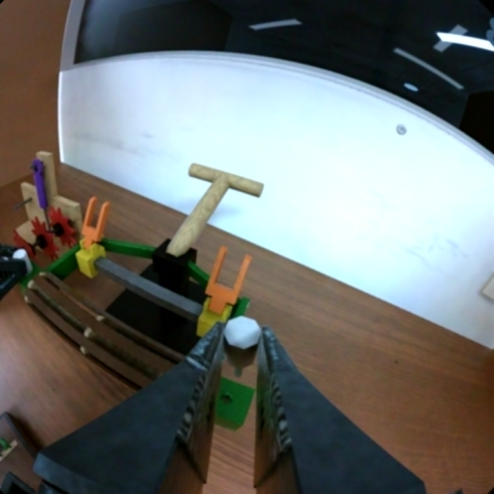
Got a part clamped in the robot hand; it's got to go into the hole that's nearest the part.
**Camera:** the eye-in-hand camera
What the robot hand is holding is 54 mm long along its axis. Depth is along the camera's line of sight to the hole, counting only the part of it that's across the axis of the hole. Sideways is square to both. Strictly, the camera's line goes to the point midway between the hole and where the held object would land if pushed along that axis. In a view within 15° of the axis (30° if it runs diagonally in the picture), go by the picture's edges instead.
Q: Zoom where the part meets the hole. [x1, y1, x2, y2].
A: [180, 330, 280, 430]
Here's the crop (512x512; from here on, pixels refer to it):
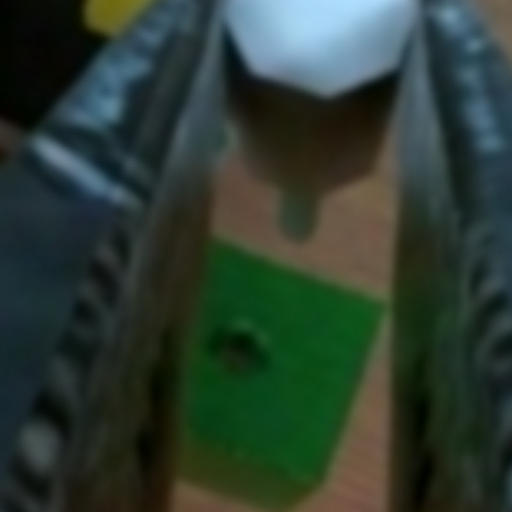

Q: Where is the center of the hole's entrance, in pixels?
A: (240, 348)

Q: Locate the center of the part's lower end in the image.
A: (296, 237)

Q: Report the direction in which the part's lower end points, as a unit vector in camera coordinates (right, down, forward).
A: [-0.07, 0.77, 0.64]

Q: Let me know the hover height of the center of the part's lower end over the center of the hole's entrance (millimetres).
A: 26

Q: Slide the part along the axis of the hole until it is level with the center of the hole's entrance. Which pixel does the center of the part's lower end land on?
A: (259, 309)

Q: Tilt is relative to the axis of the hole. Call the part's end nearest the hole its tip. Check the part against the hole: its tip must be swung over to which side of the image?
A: Left

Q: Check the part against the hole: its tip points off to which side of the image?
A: Right

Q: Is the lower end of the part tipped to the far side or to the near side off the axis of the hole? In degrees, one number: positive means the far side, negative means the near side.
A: 7

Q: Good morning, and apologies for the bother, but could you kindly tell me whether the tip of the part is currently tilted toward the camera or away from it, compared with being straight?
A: Away

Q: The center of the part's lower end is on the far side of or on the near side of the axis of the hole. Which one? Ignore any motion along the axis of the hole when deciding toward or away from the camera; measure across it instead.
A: far side

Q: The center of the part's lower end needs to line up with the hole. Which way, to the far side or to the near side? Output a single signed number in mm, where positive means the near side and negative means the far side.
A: 6
